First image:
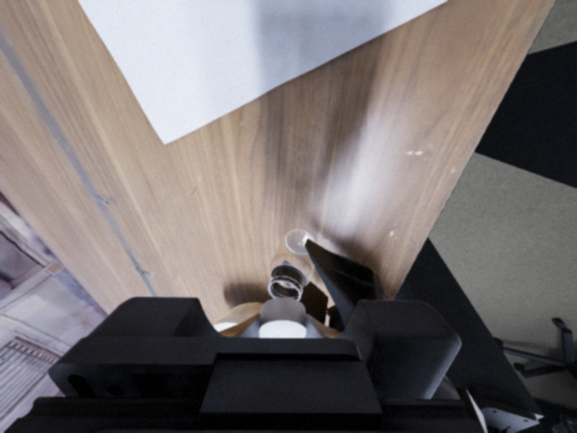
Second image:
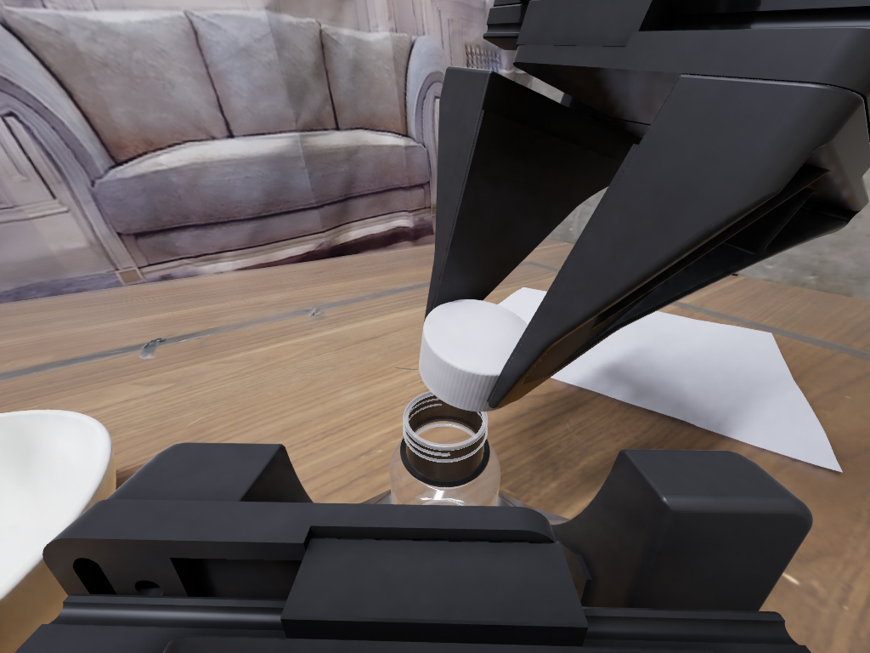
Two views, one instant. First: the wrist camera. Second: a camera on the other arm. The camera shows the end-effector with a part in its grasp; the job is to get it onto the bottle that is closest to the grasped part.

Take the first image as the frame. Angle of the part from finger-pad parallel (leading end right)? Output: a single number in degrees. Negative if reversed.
-1
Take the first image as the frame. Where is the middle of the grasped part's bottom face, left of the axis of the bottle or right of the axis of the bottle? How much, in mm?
Right, 4.4 mm
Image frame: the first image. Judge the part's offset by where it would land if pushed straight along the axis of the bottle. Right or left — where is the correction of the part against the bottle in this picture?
Left
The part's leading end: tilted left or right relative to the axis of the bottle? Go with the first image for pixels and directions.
Left
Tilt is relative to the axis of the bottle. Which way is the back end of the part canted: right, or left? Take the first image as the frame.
It's canted right.
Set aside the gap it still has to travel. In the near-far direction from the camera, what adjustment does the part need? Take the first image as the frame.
Move it farther from the camera.
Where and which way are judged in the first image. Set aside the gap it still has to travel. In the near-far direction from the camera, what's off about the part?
It's too near the camera.
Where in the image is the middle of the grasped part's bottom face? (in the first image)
[283, 310]
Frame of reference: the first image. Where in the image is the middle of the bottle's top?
[283, 293]
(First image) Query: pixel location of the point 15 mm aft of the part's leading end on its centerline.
[283, 329]
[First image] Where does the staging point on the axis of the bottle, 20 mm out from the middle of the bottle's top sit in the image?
[277, 313]
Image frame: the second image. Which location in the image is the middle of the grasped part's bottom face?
[470, 371]
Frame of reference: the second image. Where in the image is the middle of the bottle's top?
[445, 414]
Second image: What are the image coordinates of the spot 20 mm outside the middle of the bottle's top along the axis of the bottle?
[445, 371]
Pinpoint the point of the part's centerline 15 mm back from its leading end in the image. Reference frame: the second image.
[478, 340]
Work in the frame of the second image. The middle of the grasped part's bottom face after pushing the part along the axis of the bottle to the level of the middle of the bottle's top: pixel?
[468, 416]
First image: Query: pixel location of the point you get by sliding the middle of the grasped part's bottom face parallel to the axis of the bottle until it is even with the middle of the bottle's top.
[289, 289]
